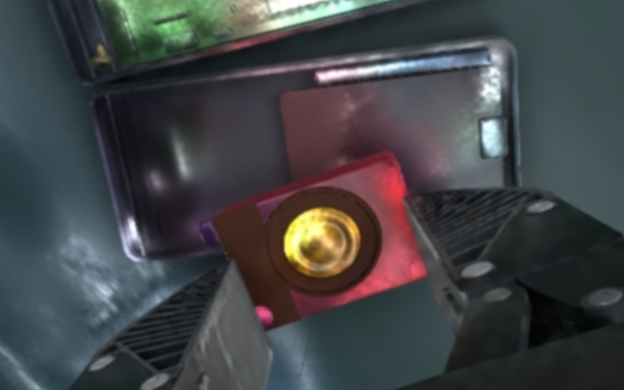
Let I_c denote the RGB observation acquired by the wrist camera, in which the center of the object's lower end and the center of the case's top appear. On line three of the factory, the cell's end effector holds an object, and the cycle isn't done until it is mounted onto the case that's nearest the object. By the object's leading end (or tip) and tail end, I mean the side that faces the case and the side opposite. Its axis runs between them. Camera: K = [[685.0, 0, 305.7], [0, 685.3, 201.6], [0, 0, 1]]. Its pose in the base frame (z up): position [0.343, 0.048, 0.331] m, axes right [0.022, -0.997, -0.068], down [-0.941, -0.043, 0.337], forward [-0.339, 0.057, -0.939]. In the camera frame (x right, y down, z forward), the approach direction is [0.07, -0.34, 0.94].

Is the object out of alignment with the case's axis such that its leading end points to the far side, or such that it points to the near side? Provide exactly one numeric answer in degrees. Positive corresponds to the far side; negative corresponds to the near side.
3

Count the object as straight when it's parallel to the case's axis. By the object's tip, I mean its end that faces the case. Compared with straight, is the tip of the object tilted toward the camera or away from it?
The tip is tilted 3° away from the camera.

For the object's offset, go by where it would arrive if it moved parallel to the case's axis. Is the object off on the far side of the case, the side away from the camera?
Yes

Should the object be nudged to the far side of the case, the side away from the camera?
No

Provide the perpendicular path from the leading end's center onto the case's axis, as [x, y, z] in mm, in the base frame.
[15.9, 5.7, 0.0]

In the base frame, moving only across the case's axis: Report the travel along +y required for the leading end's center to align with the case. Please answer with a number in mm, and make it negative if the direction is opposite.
5.7

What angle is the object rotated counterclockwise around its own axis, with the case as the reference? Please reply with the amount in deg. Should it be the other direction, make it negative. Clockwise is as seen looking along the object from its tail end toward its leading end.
12

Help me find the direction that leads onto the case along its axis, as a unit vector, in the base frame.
[0.00, 0.00, -1.00]
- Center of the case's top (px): (306, 158)
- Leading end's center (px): (322, 237)
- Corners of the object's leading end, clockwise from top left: (212, 209), (391, 147), (429, 264), (259, 320)
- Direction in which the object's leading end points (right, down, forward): [-0.02, -0.30, 0.95]
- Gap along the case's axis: 16.2 mm
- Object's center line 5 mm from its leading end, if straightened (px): (321, 245)
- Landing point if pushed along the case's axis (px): (325, 215)
